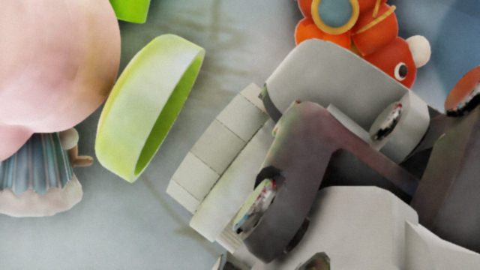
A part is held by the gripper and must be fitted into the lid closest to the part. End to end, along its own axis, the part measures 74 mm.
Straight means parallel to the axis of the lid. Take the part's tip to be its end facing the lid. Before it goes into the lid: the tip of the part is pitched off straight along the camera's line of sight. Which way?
Away from the lens

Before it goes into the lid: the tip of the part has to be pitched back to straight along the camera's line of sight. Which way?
Toward the lens

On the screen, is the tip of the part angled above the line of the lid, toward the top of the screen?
Yes

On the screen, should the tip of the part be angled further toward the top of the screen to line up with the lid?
No

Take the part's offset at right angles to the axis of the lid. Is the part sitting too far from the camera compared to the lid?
No

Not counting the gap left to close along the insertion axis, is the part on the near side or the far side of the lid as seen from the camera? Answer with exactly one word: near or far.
near

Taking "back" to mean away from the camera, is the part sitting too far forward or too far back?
too far forward
